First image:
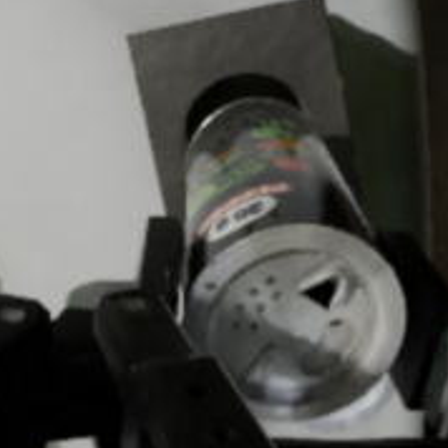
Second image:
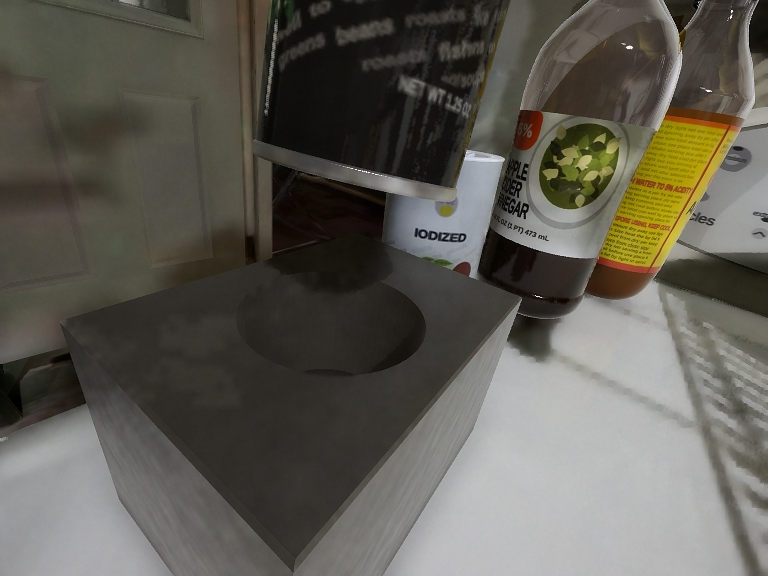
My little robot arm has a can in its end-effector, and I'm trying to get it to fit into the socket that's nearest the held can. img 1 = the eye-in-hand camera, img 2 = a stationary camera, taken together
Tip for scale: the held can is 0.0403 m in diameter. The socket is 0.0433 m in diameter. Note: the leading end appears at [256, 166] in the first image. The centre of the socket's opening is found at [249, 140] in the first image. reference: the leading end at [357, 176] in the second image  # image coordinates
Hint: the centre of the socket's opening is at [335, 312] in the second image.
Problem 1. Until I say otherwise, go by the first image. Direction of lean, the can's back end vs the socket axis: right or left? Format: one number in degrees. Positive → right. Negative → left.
2.1

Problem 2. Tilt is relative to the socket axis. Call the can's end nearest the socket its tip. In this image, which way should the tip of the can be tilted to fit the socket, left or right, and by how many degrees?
Right, 2.1 degrees

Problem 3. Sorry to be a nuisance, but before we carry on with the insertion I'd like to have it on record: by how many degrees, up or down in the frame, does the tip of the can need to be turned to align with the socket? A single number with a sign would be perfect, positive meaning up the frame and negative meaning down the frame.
-8.5°

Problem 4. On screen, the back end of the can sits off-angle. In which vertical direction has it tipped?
Down

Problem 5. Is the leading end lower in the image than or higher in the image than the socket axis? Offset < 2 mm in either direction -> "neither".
lower

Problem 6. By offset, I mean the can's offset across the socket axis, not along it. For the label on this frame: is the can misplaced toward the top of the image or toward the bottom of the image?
Bottom

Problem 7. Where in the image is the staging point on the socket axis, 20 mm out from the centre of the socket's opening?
[251, 150]

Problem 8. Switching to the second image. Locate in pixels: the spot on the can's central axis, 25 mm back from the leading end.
[385, 34]

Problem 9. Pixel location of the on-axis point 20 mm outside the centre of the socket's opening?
[342, 231]

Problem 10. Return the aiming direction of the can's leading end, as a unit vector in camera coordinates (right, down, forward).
[-0.23, 0.91, 0.34]

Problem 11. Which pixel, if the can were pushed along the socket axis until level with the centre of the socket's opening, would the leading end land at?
[343, 306]

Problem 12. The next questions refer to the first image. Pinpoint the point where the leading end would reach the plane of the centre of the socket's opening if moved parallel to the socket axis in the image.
[252, 150]
